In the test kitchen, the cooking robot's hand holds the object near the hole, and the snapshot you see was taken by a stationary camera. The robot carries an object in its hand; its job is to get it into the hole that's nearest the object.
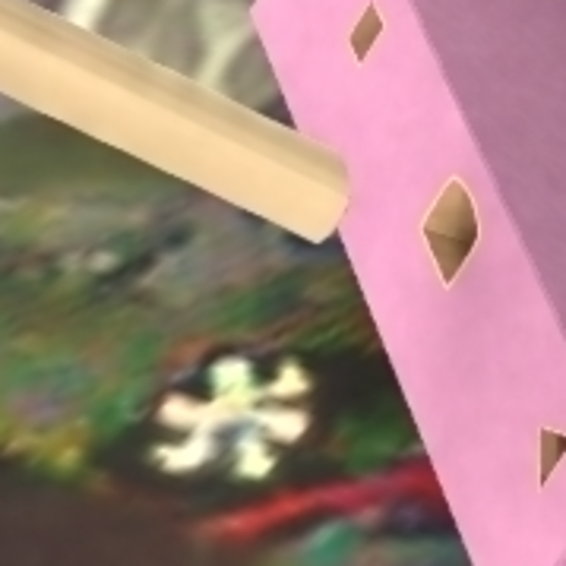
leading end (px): [334, 196]
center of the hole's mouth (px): [452, 228]
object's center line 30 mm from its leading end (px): [77, 74]
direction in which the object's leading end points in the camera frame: [0.81, 0.38, 0.44]
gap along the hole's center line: 1.26 cm
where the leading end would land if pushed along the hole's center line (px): [440, 230]
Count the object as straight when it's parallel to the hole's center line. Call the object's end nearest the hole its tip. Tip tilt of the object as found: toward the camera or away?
As found, the tip is tilted 3° toward the camera.
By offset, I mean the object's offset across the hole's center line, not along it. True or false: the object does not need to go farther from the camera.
True
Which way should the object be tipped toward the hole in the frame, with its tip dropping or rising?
rising
